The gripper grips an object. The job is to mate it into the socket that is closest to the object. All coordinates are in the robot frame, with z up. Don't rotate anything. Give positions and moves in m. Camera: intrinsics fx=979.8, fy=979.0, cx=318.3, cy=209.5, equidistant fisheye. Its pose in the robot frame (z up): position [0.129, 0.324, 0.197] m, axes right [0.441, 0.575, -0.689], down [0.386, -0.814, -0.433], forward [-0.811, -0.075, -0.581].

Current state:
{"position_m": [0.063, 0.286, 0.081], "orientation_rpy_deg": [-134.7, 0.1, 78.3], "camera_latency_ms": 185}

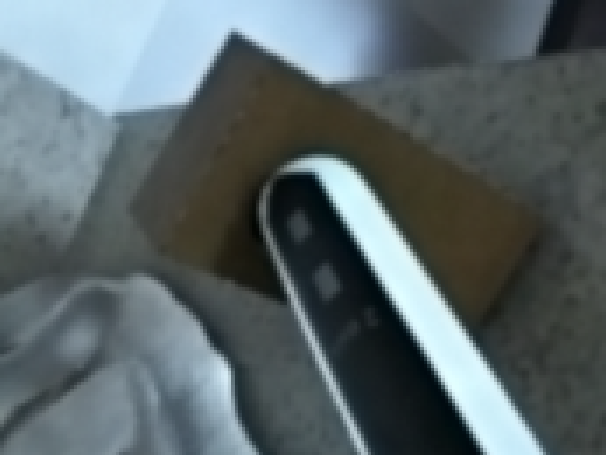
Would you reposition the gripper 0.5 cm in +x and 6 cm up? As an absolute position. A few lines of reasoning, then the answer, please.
Now at [0.063, 0.286, 0.081]
Move by [0.005, 0.000, 0.060]
x: 0.063 + 0.005 = 0.068
y: 0.286 + 0.000 = 0.286
z: 0.081 + 0.060 = 0.141
Final answer: [0.068, 0.286, 0.141]
